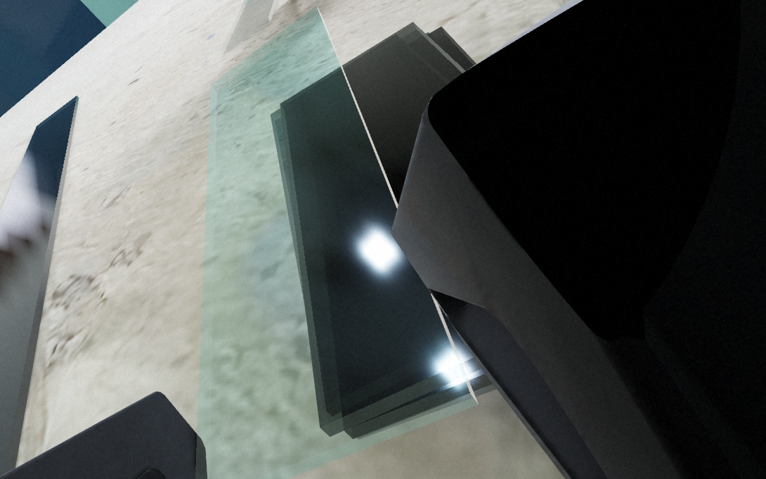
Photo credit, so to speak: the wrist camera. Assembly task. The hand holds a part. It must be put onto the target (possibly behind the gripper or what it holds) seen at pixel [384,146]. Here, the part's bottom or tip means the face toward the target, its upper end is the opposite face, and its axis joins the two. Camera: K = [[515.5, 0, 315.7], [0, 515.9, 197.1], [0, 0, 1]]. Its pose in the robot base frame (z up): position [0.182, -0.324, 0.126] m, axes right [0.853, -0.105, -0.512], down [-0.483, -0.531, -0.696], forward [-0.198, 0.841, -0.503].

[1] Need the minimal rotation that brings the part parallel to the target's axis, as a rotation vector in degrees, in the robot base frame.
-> [-7, -1, 0]
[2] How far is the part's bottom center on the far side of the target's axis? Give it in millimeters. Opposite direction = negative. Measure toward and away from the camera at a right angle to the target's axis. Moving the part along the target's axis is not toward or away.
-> -2.6
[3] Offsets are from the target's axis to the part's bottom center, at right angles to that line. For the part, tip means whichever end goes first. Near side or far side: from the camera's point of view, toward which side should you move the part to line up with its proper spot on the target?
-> Far side
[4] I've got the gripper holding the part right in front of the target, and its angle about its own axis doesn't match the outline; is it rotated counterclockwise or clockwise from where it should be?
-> It's rotated 2° clockwise from where it should be.
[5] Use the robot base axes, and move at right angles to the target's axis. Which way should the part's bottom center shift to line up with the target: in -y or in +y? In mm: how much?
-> +y, 6.2 mm
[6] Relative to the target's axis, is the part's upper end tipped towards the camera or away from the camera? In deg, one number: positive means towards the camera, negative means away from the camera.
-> +7
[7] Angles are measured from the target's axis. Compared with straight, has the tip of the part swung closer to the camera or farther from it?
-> farther
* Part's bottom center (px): (287, 165)
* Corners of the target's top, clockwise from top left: (279, 104), (413, 21), (678, 265), (318, 431)
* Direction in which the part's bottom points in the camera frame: [0.48, 0.63, 0.61]
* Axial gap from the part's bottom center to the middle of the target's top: 13.6 mm
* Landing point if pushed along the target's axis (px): (312, 199)
